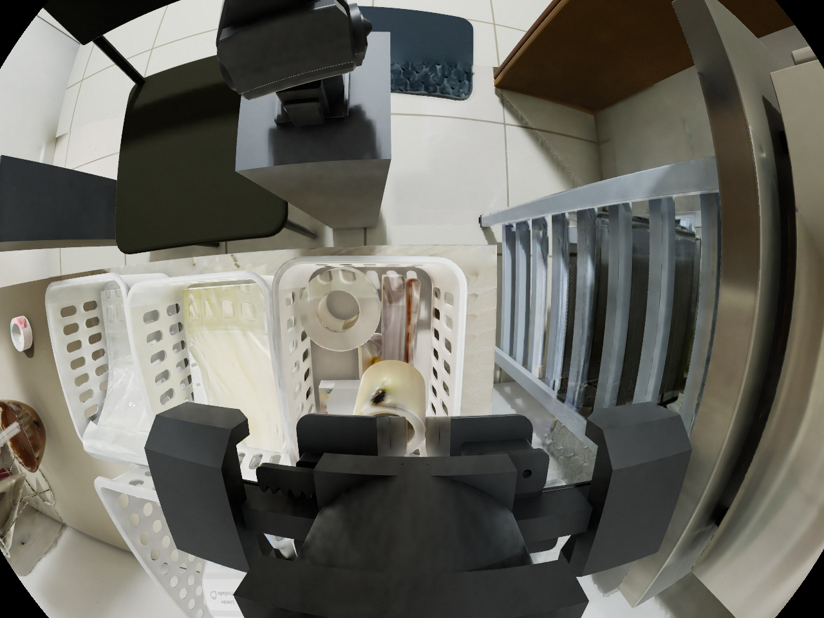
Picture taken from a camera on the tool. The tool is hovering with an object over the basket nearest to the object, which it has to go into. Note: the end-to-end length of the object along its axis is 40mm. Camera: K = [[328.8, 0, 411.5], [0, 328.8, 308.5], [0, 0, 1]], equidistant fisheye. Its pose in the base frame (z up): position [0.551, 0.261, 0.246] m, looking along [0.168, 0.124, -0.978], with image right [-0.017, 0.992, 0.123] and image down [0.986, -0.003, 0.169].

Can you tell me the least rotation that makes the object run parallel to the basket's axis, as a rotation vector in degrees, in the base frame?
[-8, -15, 0]
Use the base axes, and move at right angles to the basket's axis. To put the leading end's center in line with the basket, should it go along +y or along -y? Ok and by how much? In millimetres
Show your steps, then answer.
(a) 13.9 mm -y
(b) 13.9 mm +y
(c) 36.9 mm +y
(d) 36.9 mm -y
Move right ≈ -13.9 mm, along [-0.07, 1.00, 0.00]
Move to the far side ≈ 0.6 mm, along [1.00, 0.07, 0.00]
y: -13.9 × 1.0 + 0.6 × 0.07 = -13.9 mm
Answer: a
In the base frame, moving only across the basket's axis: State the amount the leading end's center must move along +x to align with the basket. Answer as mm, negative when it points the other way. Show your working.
Move right ≈ -13.9 mm, along [-0.07, 1.00, 0.00]
Move to the far side ≈ 0.6 mm, along [1.00, 0.07, 0.00]
x: -13.9 × -0.07 + 0.6 × 1.0 = 1.6 mm
Answer: 1.6
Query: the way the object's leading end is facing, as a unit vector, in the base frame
[-0.25, 0.14, -0.96]
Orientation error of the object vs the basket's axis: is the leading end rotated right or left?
right
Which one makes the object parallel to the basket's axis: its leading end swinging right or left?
left
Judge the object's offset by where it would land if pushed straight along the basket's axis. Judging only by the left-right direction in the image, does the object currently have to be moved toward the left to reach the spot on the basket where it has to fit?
Yes
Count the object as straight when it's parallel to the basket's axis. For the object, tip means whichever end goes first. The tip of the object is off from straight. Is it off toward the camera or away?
toward
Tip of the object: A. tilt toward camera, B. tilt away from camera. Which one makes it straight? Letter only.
B
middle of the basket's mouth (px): (370, 382)
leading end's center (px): (392, 386)
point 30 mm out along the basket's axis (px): (370, 402)
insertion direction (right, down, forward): [-0.12, -0.17, 0.98]
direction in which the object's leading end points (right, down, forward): [0.02, -0.41, 0.91]
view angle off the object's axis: 38°
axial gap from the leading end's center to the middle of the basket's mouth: 10.8 mm
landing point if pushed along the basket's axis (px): (391, 380)
